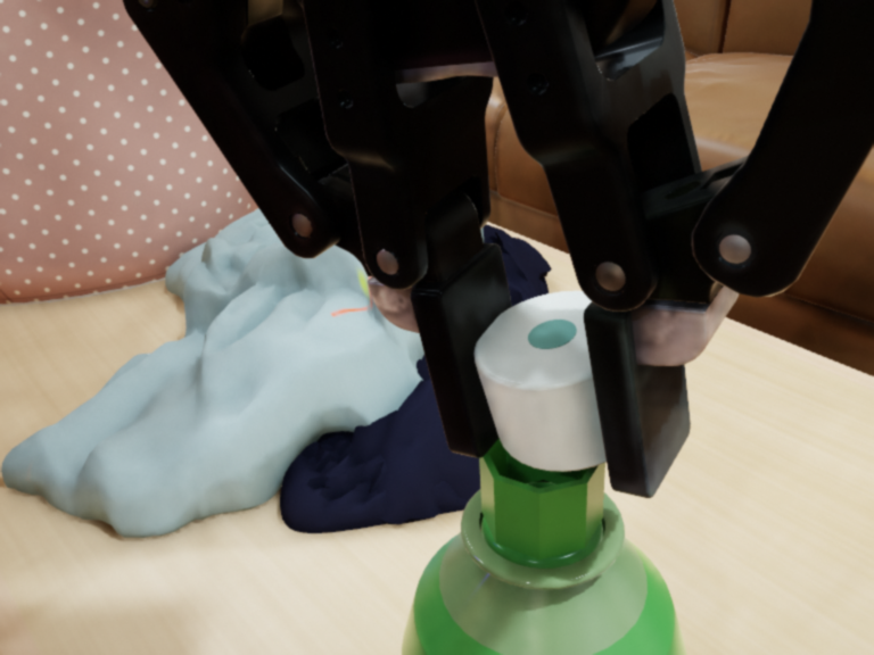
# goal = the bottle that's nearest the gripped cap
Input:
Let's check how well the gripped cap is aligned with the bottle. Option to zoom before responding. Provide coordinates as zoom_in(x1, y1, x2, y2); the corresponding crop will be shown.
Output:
zoom_in(440, 260, 740, 560)
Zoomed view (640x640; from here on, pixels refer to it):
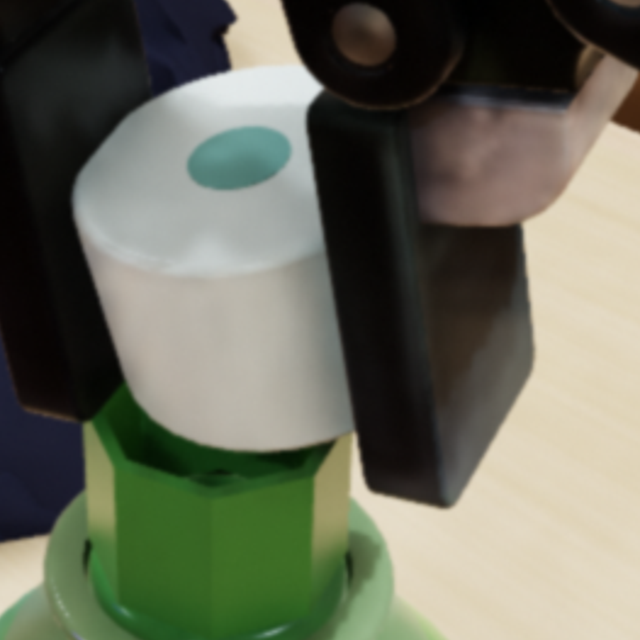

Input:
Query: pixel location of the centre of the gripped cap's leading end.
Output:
(285, 339)

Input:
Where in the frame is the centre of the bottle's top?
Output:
(216, 408)

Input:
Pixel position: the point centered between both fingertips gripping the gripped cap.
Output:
(271, 393)

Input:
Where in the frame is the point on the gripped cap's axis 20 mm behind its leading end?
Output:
(240, 163)

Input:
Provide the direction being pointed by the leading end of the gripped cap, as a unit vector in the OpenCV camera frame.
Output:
[0.28, 0.81, 0.52]

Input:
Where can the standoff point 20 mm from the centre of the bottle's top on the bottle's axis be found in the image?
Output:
(216, 226)

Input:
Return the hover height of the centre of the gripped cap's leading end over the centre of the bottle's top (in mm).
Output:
6 mm

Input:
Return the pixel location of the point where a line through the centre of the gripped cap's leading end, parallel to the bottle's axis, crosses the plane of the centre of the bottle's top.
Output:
(284, 390)

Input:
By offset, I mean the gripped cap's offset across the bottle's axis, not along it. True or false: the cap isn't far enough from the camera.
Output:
False

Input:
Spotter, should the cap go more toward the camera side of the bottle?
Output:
Yes

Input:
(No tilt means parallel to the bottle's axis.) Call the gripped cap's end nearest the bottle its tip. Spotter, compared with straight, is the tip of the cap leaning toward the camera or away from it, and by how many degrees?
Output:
Away from the camera, 4°

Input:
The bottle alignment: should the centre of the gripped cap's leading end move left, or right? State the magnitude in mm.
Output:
left, 6 mm

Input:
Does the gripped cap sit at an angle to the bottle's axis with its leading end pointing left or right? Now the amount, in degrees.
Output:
right, 12°
